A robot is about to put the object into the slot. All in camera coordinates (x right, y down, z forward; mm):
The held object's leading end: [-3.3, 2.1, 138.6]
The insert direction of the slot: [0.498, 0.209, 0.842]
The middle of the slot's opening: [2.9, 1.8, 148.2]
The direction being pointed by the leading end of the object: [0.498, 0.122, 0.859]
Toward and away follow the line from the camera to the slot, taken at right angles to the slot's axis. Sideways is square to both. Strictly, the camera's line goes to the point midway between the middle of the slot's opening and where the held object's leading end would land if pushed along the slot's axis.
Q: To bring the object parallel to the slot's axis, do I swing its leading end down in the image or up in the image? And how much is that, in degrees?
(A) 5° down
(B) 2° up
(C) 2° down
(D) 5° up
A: A

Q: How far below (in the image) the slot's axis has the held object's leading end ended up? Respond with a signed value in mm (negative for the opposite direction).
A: 2.6

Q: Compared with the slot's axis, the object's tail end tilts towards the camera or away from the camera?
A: Towards
